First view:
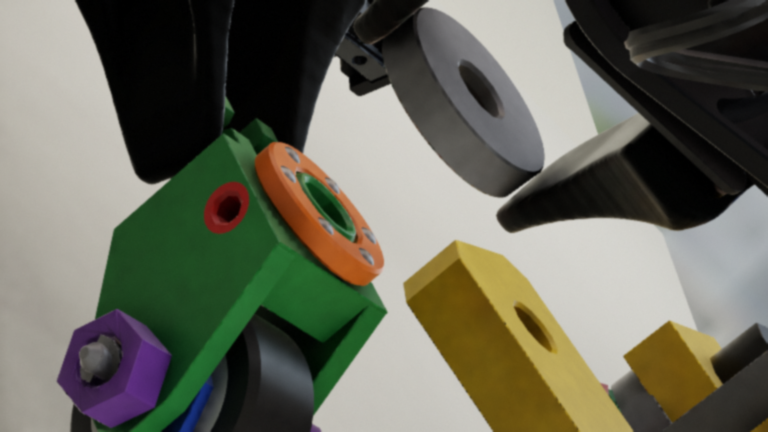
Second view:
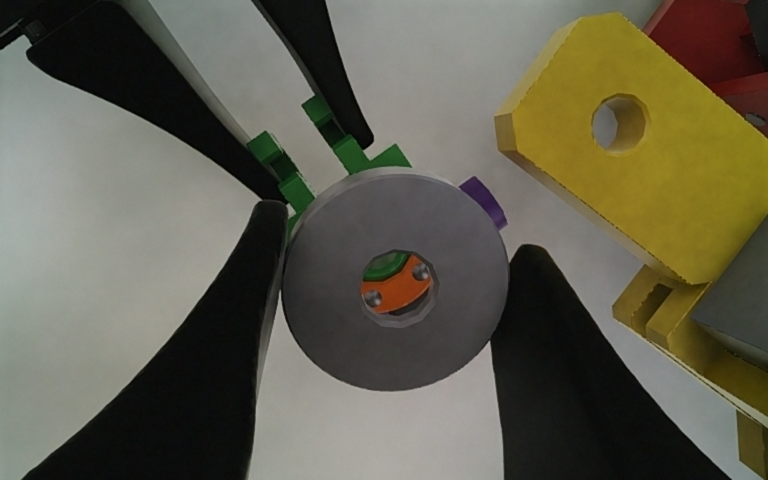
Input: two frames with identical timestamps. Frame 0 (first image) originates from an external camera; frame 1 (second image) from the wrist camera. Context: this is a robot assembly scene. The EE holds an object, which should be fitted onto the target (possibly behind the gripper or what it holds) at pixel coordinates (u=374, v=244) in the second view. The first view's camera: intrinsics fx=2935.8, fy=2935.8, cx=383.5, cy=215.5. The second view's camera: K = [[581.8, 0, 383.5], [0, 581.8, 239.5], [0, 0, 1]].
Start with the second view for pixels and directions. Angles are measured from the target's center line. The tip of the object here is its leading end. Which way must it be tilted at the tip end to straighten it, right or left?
right
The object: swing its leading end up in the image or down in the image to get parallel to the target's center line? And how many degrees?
down, 8°
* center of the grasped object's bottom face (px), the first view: (446, 114)
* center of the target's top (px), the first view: (332, 203)
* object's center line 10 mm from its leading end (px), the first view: (479, 90)
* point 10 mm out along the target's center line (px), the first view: (363, 176)
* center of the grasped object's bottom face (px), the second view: (391, 272)
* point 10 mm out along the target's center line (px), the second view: (377, 249)
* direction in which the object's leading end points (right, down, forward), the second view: [-0.12, -0.27, 0.96]
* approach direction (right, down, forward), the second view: [-0.09, -0.12, 0.99]
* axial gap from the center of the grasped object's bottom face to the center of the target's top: 34.7 mm
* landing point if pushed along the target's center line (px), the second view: (379, 250)
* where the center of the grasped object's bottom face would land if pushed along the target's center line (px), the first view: (335, 209)
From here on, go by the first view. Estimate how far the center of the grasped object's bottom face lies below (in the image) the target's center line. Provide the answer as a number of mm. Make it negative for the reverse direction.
1.6
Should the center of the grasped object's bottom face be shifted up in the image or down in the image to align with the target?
up
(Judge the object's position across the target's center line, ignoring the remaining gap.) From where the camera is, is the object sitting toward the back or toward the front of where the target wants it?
front
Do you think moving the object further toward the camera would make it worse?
Yes
